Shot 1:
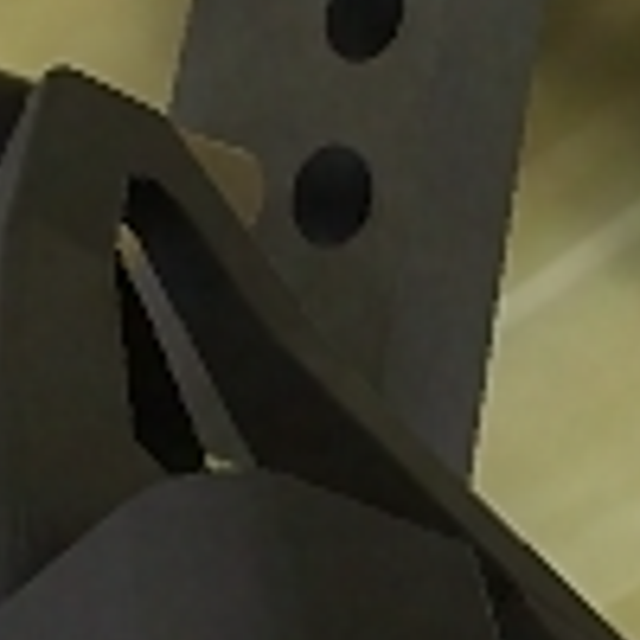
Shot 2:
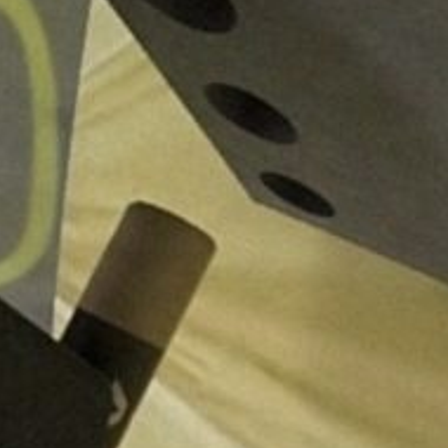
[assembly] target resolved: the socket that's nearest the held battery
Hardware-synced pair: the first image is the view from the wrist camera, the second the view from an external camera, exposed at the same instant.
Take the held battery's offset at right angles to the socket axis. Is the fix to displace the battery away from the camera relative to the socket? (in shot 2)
Yes

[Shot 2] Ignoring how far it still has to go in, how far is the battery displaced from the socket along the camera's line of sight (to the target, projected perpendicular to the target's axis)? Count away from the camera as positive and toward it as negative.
-3 mm

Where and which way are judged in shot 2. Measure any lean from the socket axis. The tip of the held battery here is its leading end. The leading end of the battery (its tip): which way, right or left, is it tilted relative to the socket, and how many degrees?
Left, 2°
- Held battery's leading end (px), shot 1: (232, 197)
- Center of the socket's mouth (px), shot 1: (331, 195)
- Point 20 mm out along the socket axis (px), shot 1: (213, 161)
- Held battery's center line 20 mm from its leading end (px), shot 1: (97, 155)
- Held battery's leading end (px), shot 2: (175, 222)
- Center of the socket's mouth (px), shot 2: (250, 114)
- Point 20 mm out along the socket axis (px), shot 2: (160, 269)
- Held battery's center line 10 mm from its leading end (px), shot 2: (130, 309)
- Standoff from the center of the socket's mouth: 15 mm
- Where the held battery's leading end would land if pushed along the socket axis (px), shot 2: (246, 101)
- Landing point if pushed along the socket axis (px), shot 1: (322, 222)
